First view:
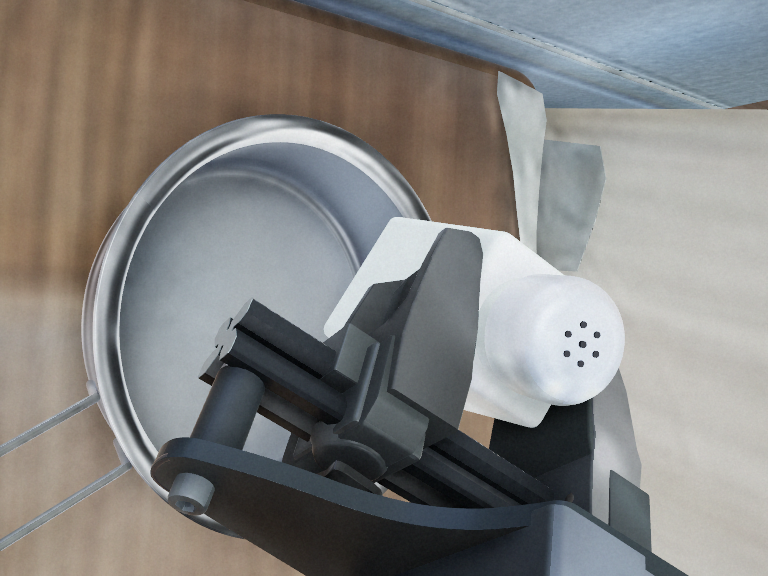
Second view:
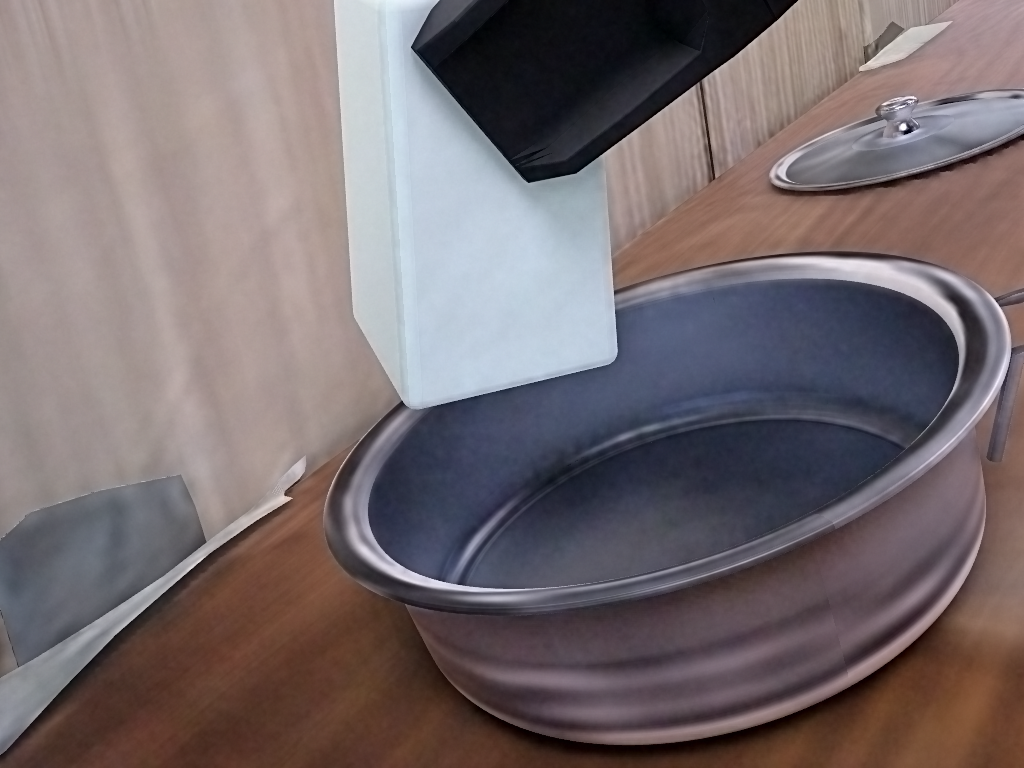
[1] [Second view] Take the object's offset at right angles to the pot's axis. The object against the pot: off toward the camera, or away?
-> away
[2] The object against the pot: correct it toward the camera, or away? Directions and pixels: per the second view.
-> toward the camera
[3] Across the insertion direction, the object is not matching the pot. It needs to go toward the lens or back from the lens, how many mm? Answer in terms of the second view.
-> Toward the lens, 13.5 mm.
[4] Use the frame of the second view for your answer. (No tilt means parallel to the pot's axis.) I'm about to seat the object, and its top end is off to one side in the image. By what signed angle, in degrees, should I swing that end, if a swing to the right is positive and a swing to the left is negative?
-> -17°
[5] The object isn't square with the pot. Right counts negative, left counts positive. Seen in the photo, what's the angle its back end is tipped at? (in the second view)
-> -17°
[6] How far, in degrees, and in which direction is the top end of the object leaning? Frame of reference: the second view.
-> 17° to the right
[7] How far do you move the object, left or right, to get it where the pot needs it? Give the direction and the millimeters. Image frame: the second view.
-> 20.2 mm right
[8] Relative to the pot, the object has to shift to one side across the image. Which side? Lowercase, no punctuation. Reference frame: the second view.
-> right
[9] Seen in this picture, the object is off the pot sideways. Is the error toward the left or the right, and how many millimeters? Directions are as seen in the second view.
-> Toward the left, 20.2 mm
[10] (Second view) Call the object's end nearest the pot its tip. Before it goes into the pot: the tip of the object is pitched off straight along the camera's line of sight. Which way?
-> Away from the lens
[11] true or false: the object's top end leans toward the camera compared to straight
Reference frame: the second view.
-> true
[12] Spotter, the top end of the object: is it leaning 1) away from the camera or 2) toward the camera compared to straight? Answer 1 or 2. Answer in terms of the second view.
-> 2
